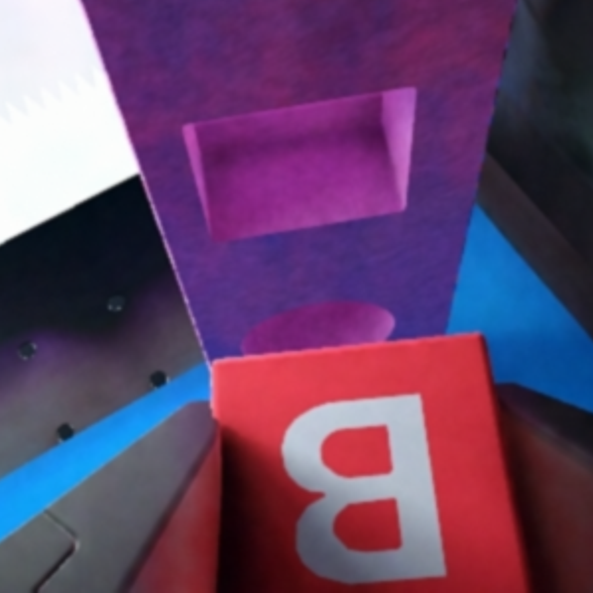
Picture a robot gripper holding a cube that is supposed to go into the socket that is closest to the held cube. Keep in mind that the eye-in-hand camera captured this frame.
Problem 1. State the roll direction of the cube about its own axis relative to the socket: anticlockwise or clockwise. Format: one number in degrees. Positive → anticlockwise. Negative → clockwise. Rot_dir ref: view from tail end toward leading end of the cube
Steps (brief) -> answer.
Across its leading end, its midline runs from (232,402) to (476,378)
Matched to the socket, that would run from (231,400) to (476,380)
So it's rolled about 3° anticlockwise
=> 3

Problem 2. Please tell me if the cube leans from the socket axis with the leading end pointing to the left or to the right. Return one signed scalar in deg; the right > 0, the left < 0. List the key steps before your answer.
Leading end at (353,390)
20 mm back along its center line: (371,563)
If it were straight, that would be at (388,561)
The difference has a component of 17.4 px to the left
At about 9.08 px/mm, that's 17.4 / 9.08 = 1.9 mm
Its tail end leans asin(1.9 / 20) = 5° that way, so its leading end points to the right
=> 5

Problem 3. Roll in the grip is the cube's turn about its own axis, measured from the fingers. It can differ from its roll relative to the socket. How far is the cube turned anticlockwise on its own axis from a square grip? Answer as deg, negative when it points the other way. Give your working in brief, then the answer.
Across its leading end, its midline runs from (232,402) to (476,378)
Square in the fingers, that would run from (230,397) to (474,383)
So it's rolled about 6° anticlockwise
=> 6

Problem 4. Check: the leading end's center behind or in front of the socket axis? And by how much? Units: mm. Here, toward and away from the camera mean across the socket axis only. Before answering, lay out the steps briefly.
Leading end at (353,390), socket at (304,172)
Gap along the axis ≈ 35.4 mm
Pushed straight in, it lands at (304,156)
Its miss has a component of 15.7 px toward the viewer
Scale that way ≈ 3.93 px/mm
Offset = 15.7 / 3.93 = 4.0 mm
=> In front, 4.0 mm

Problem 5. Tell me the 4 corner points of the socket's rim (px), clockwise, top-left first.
(180,124), (416,85), (405,210), (212,243)

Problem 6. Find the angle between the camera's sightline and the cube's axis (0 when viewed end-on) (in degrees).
70°

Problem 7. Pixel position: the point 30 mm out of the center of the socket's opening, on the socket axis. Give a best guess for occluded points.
(343,362)

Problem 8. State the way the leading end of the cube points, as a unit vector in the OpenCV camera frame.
[-0.06, -0.85, 0.52]

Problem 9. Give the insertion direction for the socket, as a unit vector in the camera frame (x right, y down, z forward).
[-0.16, -0.84, 0.53]

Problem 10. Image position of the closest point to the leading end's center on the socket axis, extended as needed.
(352,402)

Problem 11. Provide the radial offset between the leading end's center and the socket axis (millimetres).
4.0 mm
